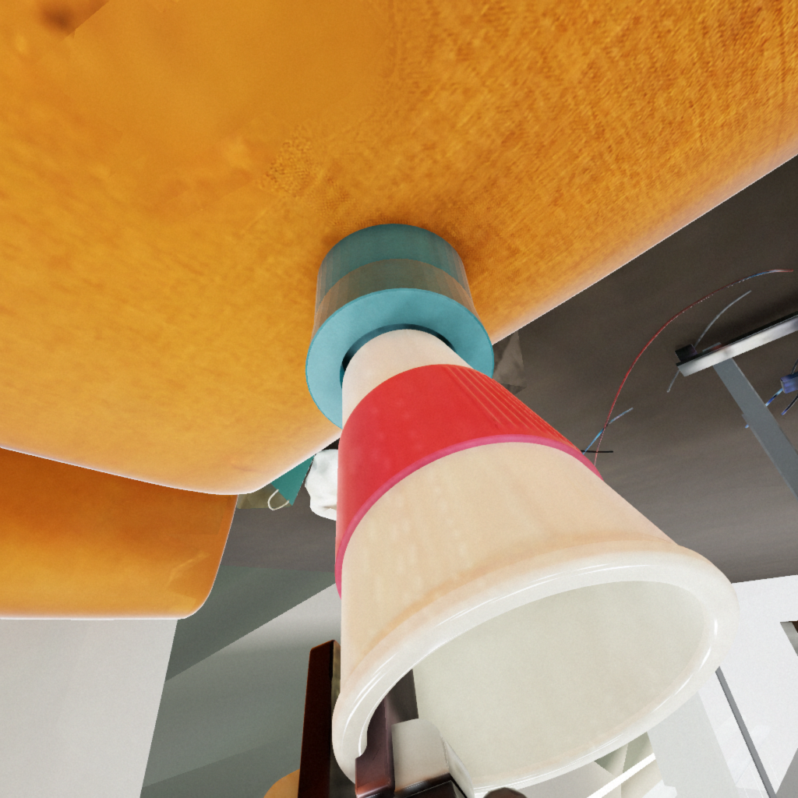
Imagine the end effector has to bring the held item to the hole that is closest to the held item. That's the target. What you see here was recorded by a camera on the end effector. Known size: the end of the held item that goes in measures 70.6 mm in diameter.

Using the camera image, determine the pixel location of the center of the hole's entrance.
(400, 378)
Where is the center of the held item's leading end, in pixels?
(402, 386)
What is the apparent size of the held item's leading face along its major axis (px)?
120
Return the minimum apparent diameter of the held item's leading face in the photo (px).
105
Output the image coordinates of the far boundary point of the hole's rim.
(406, 422)
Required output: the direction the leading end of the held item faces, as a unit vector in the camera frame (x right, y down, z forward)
[-0.18, -0.46, 0.87]
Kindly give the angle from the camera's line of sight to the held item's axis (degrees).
28
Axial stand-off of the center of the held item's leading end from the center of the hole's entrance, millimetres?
8.2 mm
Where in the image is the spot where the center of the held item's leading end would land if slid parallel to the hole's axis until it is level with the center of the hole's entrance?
(401, 378)
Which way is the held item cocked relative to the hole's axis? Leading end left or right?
left
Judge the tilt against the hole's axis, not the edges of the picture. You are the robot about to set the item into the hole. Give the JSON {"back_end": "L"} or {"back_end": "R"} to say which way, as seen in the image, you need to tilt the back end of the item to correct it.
{"back_end": "L"}
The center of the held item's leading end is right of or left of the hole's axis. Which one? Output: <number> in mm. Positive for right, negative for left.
0.3
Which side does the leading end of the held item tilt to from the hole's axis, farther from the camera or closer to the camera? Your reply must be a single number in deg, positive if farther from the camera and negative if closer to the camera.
10
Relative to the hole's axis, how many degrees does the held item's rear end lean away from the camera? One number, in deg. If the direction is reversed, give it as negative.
-10
